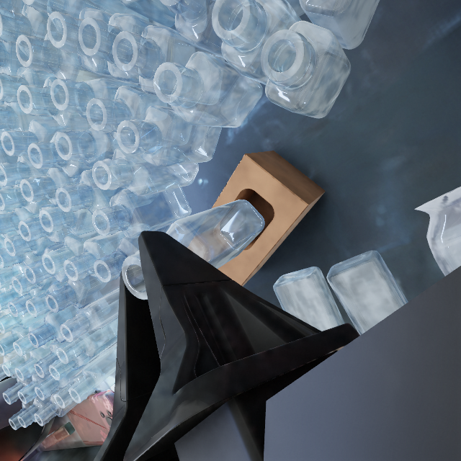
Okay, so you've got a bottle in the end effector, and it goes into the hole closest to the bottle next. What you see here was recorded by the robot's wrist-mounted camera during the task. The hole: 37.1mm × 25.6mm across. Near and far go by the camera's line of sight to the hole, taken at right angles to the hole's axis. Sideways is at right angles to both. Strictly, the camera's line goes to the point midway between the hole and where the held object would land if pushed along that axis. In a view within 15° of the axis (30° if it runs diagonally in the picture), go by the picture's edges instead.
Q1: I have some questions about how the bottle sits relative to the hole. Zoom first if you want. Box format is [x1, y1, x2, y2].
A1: [90, 130, 300, 340]
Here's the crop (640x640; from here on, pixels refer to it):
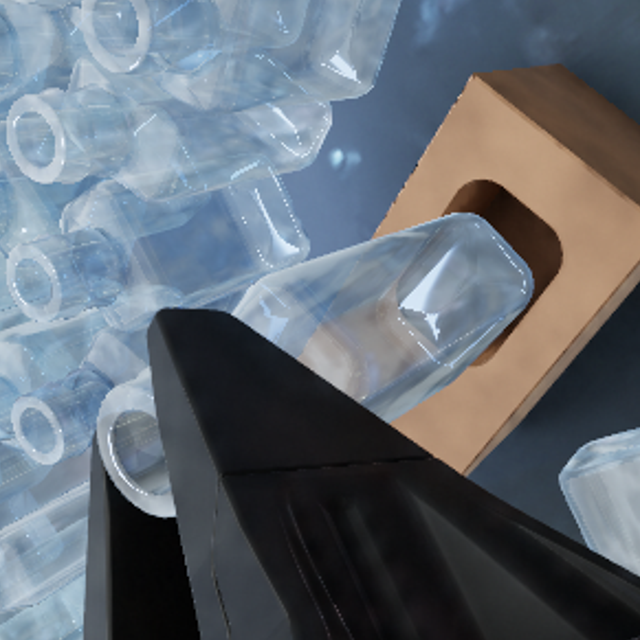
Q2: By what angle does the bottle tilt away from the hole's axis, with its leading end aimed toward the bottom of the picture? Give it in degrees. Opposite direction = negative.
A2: +2
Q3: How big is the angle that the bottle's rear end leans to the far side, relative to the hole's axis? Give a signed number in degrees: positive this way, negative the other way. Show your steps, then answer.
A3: Leading end at [457, 297]
50 mm back along its center line: [301, 375]
If it were straight, that would be at [313, 383]
The difference has a component of 6.3 px to the far side
At about 4.94 px/mm, that's 6.3 / 4.94 = 1.3 mm
Its rear end leans asin(1.3 / 50) = 1° that way, so its leading end points to the near side
=> +1
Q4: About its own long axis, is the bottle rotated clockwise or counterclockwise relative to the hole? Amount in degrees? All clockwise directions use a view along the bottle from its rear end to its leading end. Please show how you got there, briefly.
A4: Across its leading end, its midline runs from [420, 257] to [495, 338]
Matched to the hole, that would run from [417, 261] to [498, 334]
So it's rolled about 6° clockwise
=> 6 degrees clockwise
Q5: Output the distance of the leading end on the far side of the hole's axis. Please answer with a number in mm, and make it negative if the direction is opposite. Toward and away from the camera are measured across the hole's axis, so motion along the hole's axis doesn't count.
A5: +4.4
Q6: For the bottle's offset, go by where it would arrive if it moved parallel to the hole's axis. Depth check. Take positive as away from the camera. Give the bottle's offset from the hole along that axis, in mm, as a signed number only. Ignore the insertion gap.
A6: +4.4
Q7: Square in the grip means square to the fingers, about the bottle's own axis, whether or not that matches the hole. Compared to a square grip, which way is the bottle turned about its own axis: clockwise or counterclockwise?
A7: clockwise
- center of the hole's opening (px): [474, 276]
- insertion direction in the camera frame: [0.47, -0.27, 0.84]
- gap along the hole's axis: 2.7 mm
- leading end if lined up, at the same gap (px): [469, 279]
